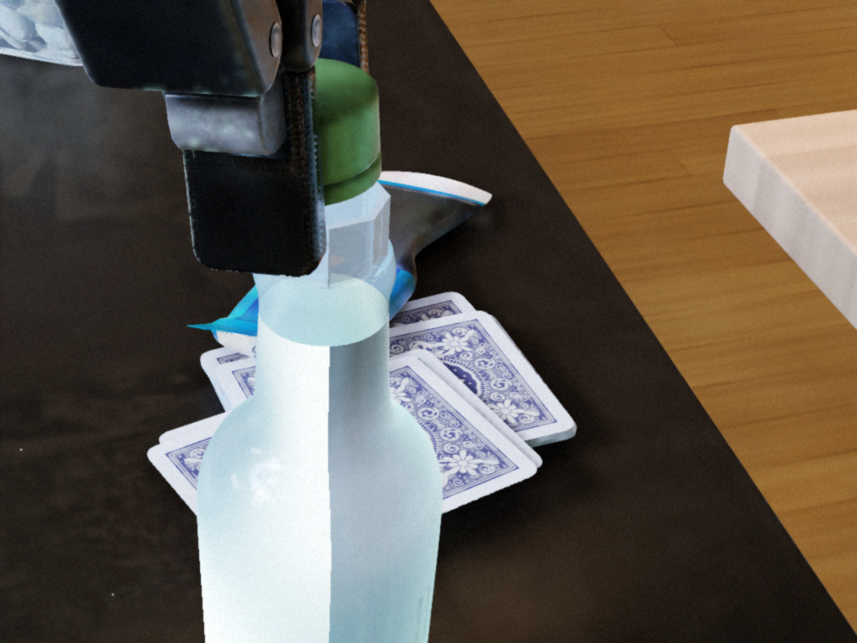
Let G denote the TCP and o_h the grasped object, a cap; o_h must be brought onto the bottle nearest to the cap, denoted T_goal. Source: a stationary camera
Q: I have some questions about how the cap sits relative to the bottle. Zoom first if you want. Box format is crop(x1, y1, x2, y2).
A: crop(90, 20, 450, 380)
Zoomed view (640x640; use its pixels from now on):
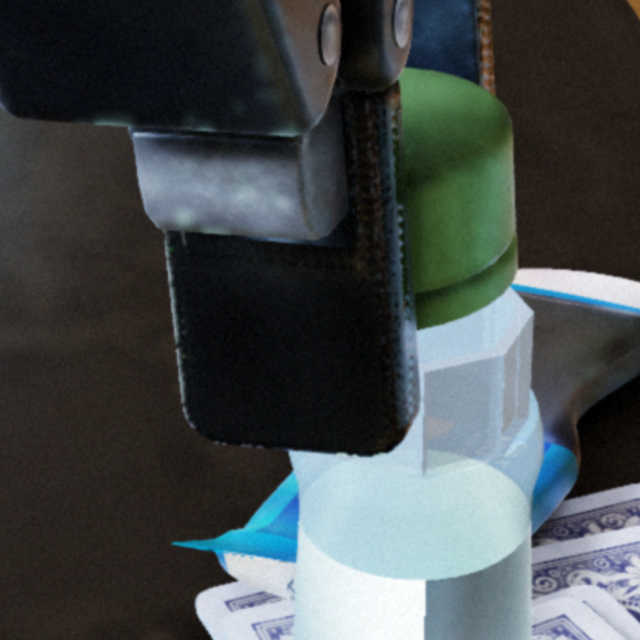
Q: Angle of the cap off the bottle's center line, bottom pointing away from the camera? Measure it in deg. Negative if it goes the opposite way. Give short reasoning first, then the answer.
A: If it were straight, the cap would be seen about 60° from end-on
It's seen about 63° from end-on
Its upper end leans 63 - 60 = 3° away from the camera, so its bottom points toward the camera
Answer: -3
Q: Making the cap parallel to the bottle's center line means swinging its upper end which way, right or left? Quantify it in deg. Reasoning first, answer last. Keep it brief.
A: Bottom at [377, 270]
10 mm back along its center line: [371, 176]
If it were straight, that would be at [378, 179]
The difference has a component of 6.7 px left
At about 10.48 px/mm, that's 6.7 / 10.48 = 0.6 mm
Its upper end leans asin(0.6 / 10) = 3° that way, so its bottom points right
Answer: Right, 3°
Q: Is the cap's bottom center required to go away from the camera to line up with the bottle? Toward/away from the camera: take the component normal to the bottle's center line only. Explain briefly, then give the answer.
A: Bottom at [377, 270], bottle at [420, 311]
Gap along the axis ≈ 5.5 mm
Pushed straight on, it lands at [376, 318]
Its miss has a component of 7.9 px toward the camera
Scale that way ≈ 5.24 px/mm
Offset = 7.9 / 5.24 = 1.5 mm
Answer: Yes
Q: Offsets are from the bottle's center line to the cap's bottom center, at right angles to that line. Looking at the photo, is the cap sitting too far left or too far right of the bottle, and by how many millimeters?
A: Too far left, 4.3 mm
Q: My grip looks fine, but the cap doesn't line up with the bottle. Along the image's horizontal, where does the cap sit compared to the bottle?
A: To the left of it.
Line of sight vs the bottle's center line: 59°
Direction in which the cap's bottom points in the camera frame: [0.02, 0.85, 0.52]
